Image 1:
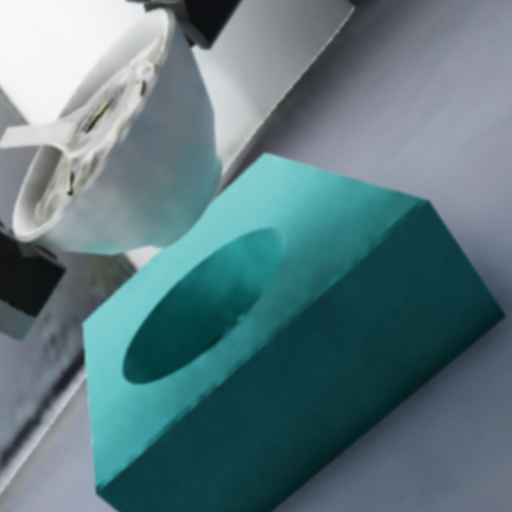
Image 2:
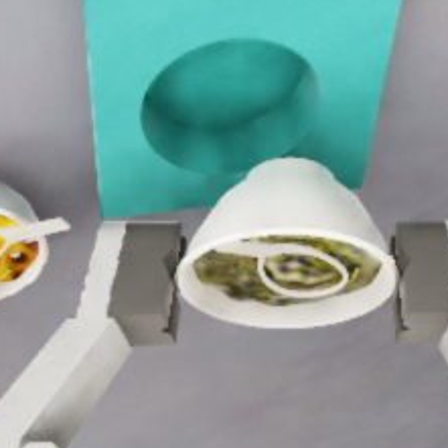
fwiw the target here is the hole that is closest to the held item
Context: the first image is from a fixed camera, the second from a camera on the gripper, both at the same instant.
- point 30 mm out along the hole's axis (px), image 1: [92, 188]
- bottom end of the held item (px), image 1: [184, 201]
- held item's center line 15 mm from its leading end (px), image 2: [288, 250]
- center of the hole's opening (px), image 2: [234, 110]
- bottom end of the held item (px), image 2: [290, 182]
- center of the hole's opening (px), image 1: [199, 303]
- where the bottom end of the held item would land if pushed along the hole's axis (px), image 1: [246, 273]
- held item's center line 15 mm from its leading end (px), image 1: [117, 149]
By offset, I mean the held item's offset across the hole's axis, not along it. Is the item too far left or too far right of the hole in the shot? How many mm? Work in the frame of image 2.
Right, 9.4 mm
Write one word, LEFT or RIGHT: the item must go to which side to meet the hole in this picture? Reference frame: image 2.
LEFT
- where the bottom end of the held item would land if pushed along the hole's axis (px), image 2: [276, 123]
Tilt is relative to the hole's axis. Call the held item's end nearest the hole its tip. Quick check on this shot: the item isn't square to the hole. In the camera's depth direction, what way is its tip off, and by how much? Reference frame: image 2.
Toward the camera, 8.2°
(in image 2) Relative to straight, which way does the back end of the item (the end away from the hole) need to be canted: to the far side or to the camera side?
Camera side
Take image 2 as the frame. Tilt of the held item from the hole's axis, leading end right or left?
right
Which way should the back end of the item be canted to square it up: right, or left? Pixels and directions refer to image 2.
It should be canted right.
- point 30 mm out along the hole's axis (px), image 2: [250, 218]
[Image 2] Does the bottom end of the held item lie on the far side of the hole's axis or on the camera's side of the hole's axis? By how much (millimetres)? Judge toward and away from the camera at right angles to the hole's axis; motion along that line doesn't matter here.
7.4 mm to the far side
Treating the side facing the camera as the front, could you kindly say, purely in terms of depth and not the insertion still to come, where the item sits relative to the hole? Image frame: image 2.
Behind it
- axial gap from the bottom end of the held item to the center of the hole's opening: 18.0 mm
